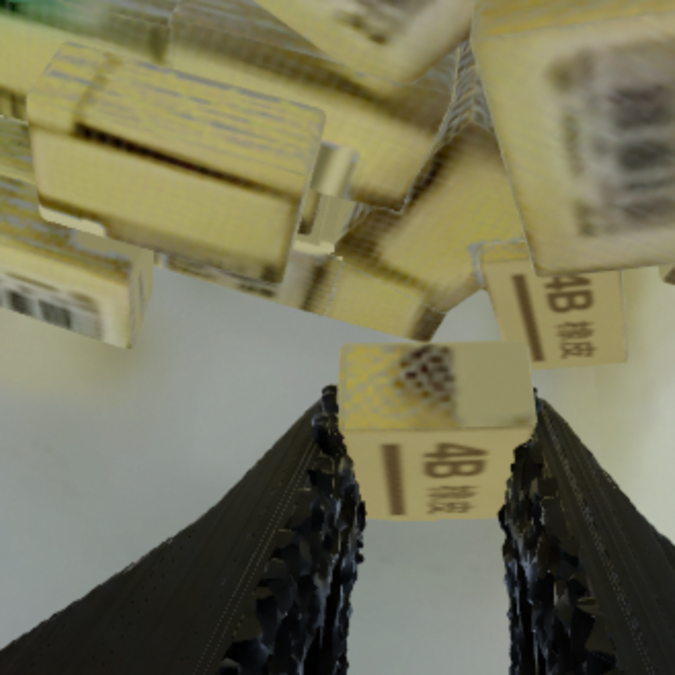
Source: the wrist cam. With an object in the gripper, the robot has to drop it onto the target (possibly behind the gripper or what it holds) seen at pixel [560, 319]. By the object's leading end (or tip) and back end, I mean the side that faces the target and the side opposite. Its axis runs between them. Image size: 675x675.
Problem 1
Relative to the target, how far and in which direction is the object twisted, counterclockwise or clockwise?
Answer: It's twisted 14° clockwise.
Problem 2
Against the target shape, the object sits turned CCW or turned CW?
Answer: CW
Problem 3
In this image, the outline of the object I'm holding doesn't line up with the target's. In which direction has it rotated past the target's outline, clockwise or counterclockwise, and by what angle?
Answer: Clockwise, 14°.
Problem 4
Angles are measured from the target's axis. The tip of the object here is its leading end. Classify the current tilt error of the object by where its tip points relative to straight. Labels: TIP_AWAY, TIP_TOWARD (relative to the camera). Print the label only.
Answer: TIP_TOWARD
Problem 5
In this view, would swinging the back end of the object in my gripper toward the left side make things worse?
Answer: No
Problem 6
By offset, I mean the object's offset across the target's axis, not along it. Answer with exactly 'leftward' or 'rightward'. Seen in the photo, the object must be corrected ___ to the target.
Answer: rightward
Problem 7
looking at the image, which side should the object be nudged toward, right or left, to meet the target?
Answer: right
